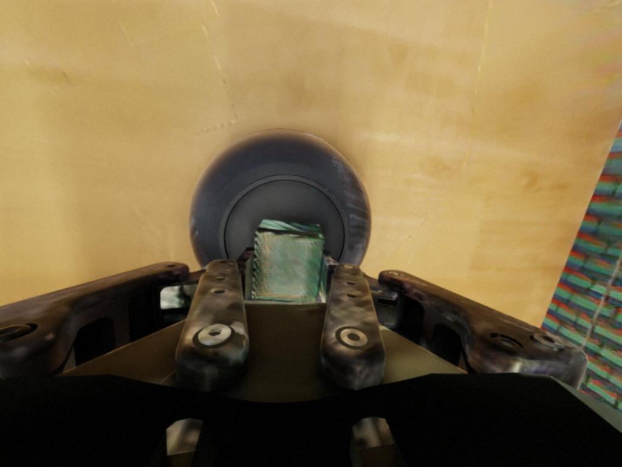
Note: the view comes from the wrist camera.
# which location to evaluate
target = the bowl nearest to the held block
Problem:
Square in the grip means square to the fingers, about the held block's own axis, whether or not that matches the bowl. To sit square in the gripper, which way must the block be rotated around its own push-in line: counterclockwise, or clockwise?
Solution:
It must be rotated counterclockwise, by 1.7 degrees.
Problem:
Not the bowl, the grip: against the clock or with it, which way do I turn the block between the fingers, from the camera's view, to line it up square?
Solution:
against
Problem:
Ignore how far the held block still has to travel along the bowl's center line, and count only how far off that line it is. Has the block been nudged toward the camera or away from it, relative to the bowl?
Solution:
Away from it
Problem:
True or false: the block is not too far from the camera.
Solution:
False
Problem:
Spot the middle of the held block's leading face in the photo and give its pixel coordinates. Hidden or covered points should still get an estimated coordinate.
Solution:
(289, 250)
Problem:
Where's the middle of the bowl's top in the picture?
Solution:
(288, 239)
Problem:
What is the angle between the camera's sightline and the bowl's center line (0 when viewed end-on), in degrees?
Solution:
16.3°
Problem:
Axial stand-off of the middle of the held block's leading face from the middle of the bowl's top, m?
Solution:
Can't tell exactly at this size: about 0.0000 to 0.0150 m. A closer look would help.
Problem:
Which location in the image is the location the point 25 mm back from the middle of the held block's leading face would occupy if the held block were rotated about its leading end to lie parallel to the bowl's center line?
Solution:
(292, 264)
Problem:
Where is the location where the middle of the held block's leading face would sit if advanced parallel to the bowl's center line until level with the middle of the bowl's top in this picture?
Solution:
(288, 246)
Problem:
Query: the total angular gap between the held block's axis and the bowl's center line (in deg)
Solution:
5.1°
